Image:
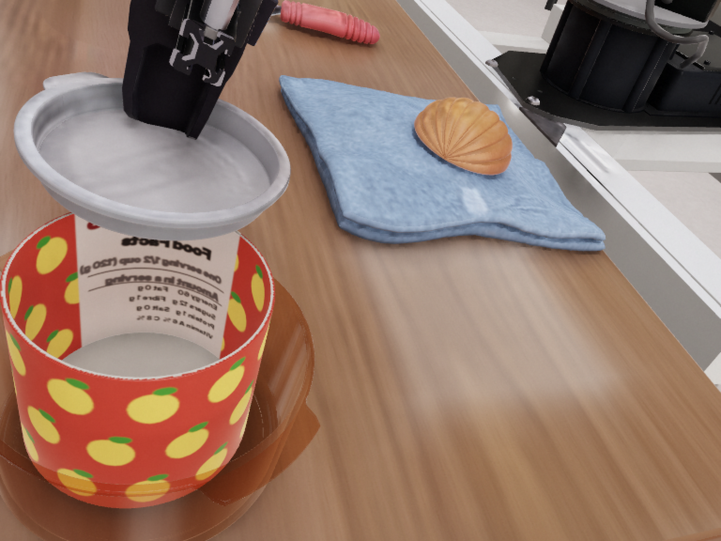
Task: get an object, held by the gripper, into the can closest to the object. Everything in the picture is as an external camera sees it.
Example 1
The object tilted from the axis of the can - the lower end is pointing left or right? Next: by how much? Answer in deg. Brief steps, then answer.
Lower end at [161, 171]
10 mm back along its center line: [165, 138]
If it were straight, that would be at [163, 138]
The difference has a component of 2.3 px right
At about 4.13 px/mm, that's 2.3 / 4.13 = 0.6 mm
Its top leans asin(0.6 / 10) = 3° that way, so its lower end points left
Answer: left, 3°

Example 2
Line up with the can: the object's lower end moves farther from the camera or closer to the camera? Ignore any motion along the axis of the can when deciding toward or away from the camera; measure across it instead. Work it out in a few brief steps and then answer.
Lower end at [161, 171], can at [147, 278]
Gap along the axis ≈ 10.9 mm
Pushed straight in, it lands at [159, 204]
Its miss has a component of 74.1 px farther from the camera
Scale that way ≈ 2.47 px/mm
Offset = 74.1 / 2.47 = 30.0 mm
Answer: closer
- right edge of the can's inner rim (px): [271, 283]
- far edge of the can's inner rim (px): [152, 203]
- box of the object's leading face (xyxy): [35, 114, 270, 241]
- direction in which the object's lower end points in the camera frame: [-0.30, 0.74, 0.60]
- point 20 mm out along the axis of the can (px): [150, 211]
